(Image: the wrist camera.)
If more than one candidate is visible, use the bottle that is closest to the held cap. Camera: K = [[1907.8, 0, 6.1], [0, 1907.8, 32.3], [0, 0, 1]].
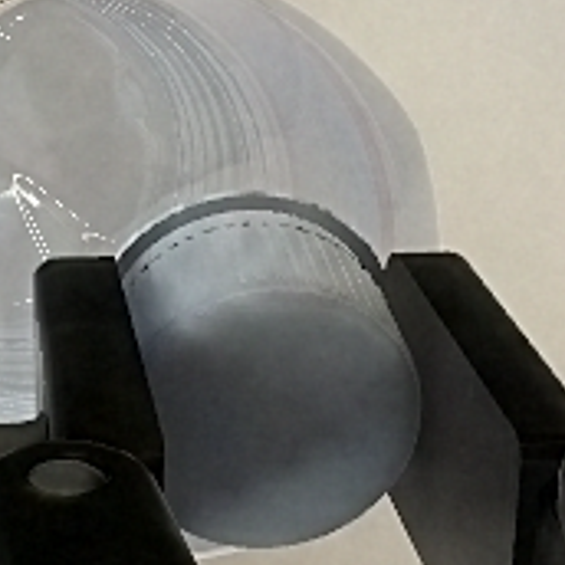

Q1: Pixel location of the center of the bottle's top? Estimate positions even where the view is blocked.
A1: (223, 316)

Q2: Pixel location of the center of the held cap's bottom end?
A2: (239, 325)

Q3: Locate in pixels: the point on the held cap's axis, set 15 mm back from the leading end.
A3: (268, 416)

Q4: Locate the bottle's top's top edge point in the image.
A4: (223, 188)

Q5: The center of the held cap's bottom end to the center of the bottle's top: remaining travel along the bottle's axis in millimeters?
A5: 5.7 mm

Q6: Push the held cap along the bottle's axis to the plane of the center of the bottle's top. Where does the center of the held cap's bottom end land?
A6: (224, 314)

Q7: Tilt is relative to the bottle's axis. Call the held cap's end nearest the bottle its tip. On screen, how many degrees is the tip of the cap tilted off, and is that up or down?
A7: 19.7°, up

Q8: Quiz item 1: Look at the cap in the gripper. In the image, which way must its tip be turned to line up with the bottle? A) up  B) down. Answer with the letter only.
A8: B

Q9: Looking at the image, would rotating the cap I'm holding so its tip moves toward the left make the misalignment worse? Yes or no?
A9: No

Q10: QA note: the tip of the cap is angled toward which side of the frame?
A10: Right

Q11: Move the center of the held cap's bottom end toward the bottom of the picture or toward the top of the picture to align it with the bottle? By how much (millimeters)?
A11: down, 0.1 mm
